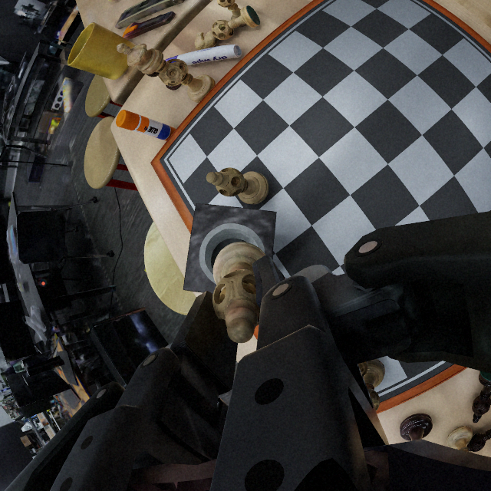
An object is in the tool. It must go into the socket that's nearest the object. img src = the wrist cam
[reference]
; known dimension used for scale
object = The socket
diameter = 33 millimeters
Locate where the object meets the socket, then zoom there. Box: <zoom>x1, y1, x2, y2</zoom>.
<zoom>120, 120, 390, 390</zoom>
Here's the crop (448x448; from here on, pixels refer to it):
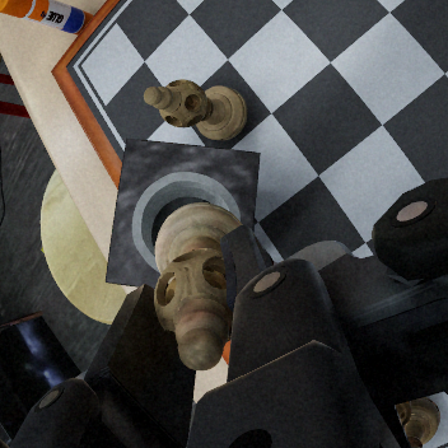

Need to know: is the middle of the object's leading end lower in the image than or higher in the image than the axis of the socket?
Lower

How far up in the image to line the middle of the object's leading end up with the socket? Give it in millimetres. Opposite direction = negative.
8.9

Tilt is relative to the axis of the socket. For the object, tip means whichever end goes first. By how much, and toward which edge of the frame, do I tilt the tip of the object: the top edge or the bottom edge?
21° toward the bottom edge

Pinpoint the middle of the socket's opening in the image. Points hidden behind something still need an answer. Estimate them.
[186, 224]

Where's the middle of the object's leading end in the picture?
[202, 245]

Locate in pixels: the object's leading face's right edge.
[247, 245]

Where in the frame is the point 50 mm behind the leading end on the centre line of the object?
[200, 314]

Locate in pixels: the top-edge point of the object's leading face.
[202, 201]

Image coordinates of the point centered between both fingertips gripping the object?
[210, 296]

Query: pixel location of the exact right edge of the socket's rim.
[231, 225]

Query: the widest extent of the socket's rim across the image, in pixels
91 px

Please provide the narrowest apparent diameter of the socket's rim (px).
88 px

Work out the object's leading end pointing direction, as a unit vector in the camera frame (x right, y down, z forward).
[-0.01, -0.20, 0.98]

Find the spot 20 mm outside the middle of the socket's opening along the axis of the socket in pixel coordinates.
[183, 217]

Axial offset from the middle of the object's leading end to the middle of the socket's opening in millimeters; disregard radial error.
Unclear from nearly end-on: probably 4 to 20 mm. A look from the side would settle it.

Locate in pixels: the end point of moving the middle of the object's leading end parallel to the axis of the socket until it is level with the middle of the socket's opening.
[202, 249]

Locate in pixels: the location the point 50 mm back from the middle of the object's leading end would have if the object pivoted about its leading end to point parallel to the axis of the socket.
[200, 227]

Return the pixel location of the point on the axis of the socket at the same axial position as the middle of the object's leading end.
[183, 218]
